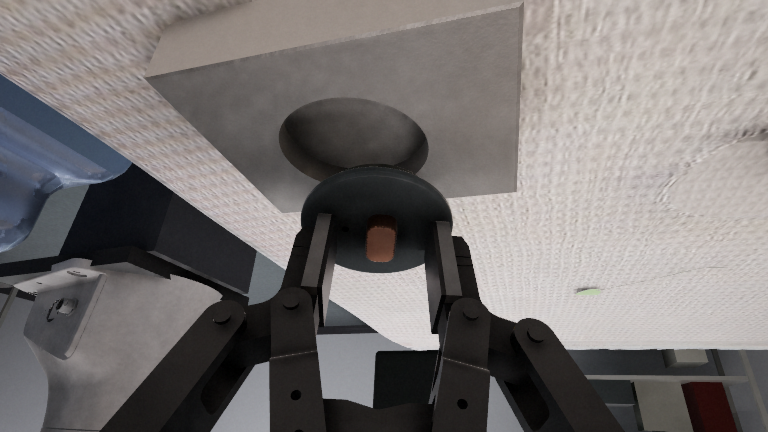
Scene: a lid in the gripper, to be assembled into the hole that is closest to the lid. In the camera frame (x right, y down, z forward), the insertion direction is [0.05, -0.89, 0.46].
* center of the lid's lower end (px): (377, 207)
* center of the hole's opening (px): (354, 150)
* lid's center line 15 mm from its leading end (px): (376, 235)
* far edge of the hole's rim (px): (353, 188)
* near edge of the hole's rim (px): (355, 97)
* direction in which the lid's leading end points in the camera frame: [0.03, -0.73, 0.68]
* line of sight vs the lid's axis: 45.9°
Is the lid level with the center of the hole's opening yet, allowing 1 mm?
no
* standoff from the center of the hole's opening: 0.022 m
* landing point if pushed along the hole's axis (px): (380, 165)
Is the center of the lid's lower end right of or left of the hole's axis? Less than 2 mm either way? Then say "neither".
right
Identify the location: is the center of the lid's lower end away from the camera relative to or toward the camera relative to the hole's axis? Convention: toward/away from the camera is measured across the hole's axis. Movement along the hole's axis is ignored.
away
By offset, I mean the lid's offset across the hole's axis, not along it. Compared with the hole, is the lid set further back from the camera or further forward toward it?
Further back
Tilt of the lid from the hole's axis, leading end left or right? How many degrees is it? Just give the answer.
right, 0.4°
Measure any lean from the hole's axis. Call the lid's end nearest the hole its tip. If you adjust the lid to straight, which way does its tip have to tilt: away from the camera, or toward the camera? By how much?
Toward the camera, 15.6 degrees
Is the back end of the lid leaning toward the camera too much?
Yes
